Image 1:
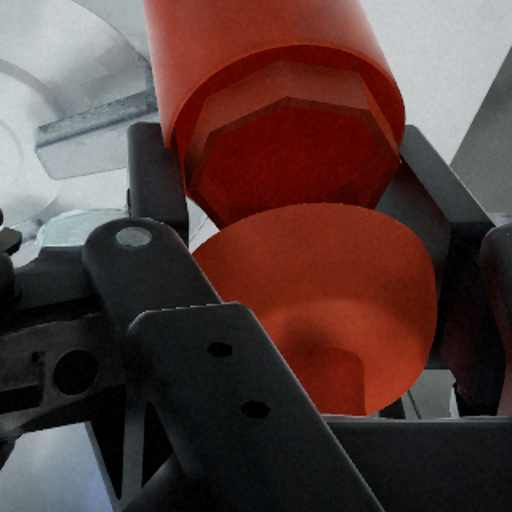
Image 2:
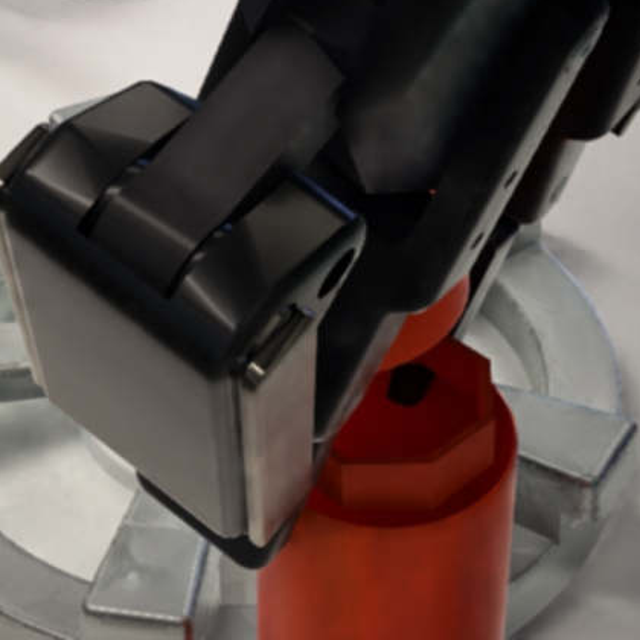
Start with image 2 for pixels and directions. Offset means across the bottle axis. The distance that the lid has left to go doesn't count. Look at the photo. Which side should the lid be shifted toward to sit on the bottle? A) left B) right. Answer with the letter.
B

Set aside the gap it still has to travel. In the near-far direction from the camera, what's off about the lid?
It's too far from the camera.
